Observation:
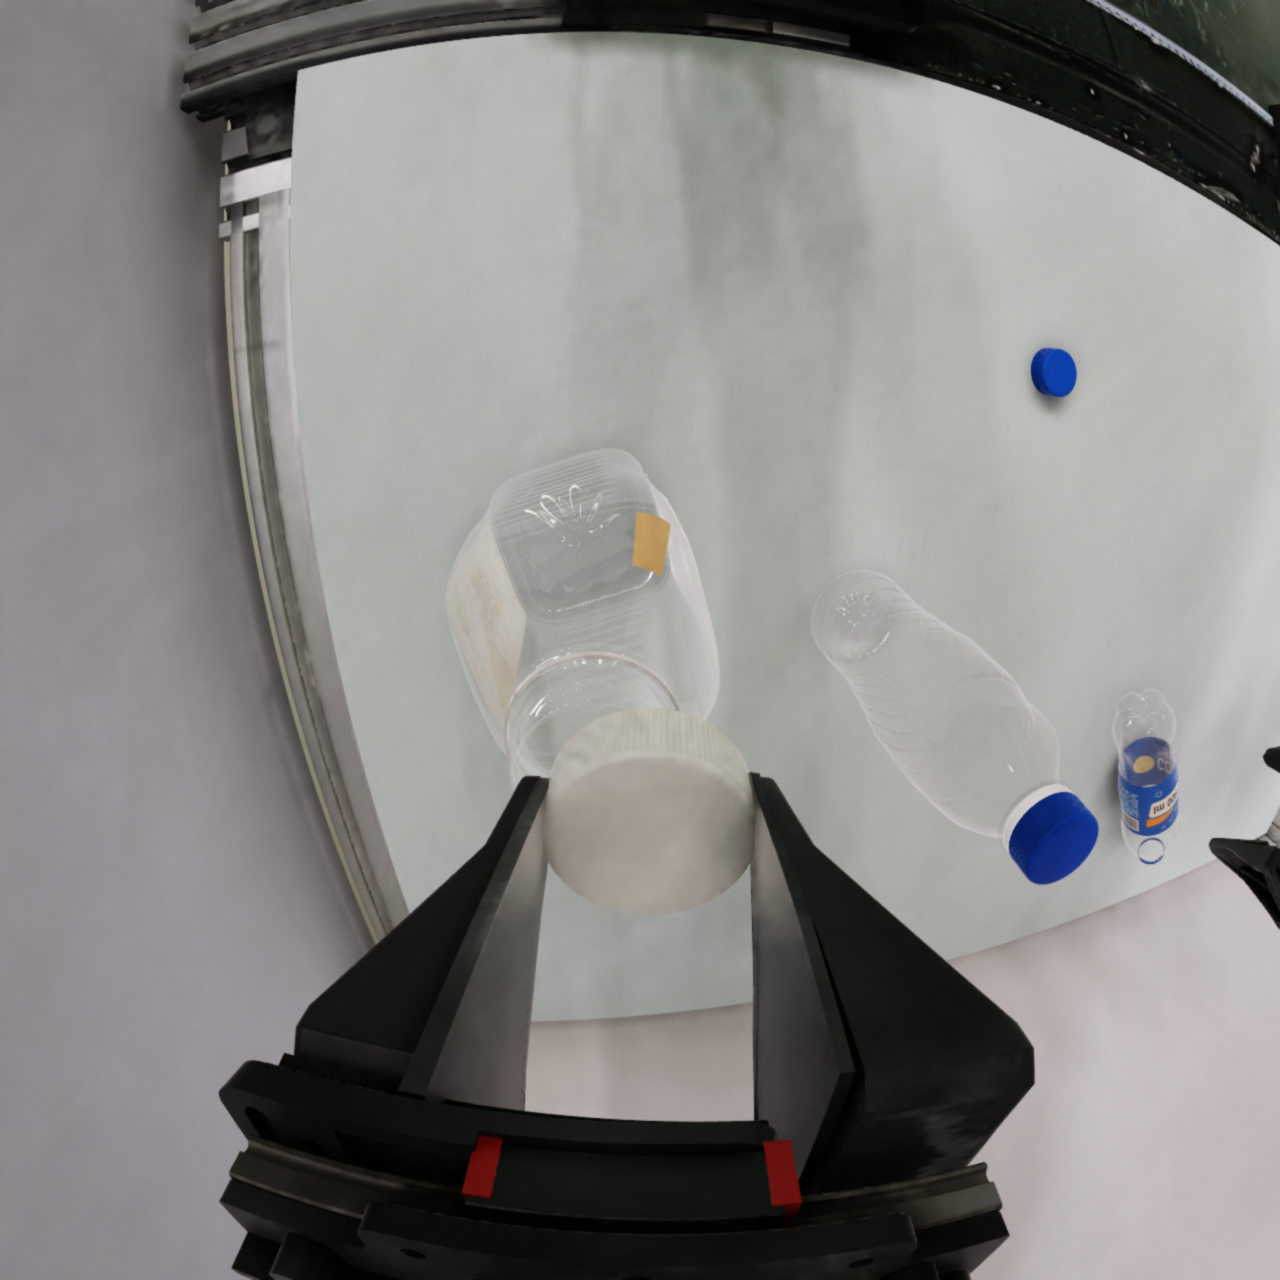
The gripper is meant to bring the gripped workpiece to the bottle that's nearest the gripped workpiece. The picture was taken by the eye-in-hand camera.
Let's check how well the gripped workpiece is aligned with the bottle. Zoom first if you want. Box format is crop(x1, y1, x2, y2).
crop(340, 510, 860, 1030)
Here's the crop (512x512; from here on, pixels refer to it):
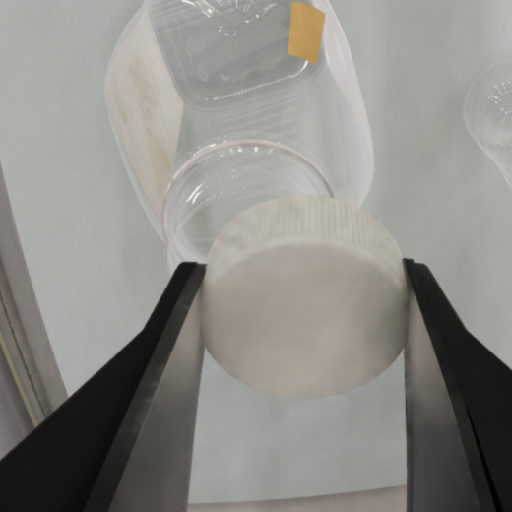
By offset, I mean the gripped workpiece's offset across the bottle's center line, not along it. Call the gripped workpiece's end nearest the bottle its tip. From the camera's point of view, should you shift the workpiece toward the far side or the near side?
The near side
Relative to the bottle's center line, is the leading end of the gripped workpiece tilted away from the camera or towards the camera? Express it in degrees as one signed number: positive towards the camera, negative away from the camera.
-2
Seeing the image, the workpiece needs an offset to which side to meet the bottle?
The left
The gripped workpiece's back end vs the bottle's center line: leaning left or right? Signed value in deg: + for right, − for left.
-7
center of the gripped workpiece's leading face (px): [305, 281]
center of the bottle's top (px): [252, 260]
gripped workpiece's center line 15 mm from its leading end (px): [304, 326]
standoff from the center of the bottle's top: 5.7 mm
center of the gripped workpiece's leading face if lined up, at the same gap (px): [253, 276]
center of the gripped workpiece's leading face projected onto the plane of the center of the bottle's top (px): [302, 265]
